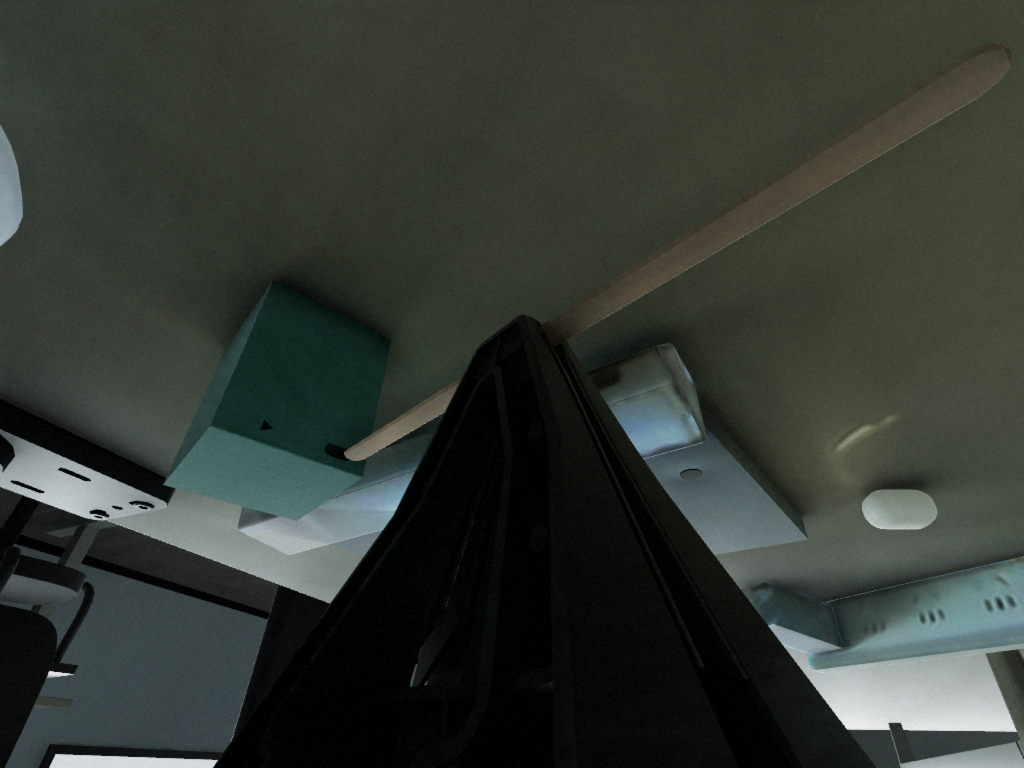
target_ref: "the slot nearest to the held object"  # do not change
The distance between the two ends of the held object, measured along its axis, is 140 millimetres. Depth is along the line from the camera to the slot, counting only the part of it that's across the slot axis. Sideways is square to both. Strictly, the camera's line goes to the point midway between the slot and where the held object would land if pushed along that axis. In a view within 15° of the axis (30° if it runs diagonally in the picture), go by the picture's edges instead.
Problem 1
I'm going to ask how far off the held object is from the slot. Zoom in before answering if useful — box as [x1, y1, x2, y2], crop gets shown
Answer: [300, 410, 440, 550]
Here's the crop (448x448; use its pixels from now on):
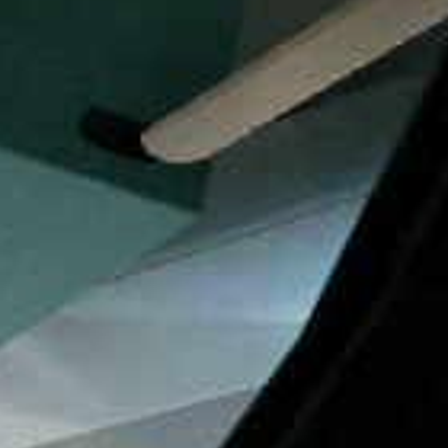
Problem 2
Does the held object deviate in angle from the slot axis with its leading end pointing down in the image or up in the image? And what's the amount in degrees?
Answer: 2 deg up
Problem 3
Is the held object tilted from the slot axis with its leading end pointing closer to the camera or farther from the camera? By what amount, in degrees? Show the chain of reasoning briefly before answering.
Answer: Leading end at [160, 153]
30 mm back along its center line: [343, 40]
If it were straight, that would be at [350, 16]
The difference has a component of 19.4 px closer to the camera
At about 10.39 px/mm, that's 19.4 / 10.39 = 1.9 mm
Its back end leans asin(1.9 / 30) = 4° that way, so its leading end points farther from the camera
Answer: 4 deg farther
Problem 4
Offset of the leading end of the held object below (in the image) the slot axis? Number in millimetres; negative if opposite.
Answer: 3.3
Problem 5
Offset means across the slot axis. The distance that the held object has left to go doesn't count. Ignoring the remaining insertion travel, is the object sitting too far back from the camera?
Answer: No.
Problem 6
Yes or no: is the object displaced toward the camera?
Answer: Yes
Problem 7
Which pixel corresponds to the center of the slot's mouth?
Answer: [122, 135]
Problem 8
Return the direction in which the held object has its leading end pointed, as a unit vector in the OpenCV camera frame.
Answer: [-0.66, 0.37, 0.65]
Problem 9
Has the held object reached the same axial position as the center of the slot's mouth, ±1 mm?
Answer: no
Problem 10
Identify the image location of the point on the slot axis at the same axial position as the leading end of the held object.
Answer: [169, 99]
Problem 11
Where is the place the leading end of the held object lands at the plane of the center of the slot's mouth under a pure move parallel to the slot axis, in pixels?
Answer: [113, 187]
